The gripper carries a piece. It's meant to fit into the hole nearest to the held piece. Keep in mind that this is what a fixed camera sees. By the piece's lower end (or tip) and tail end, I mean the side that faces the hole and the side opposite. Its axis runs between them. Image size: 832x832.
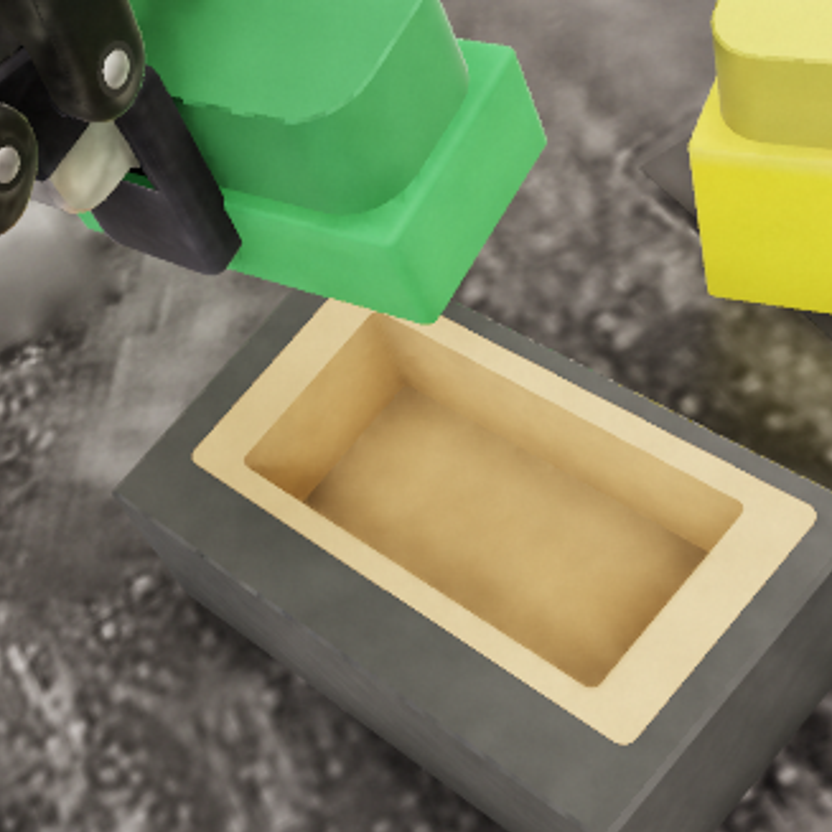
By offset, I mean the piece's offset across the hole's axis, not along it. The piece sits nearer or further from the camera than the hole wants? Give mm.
Further, 39.7 mm.
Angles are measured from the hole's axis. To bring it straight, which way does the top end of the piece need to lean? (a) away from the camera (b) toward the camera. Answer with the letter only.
b
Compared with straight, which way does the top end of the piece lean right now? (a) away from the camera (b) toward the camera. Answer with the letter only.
a
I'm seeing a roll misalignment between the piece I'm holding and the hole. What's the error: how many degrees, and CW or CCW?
9° CCW
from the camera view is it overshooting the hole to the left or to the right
to the left
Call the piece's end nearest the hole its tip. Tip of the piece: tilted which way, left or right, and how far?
4° to the right
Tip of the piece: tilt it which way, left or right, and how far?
4° to the left
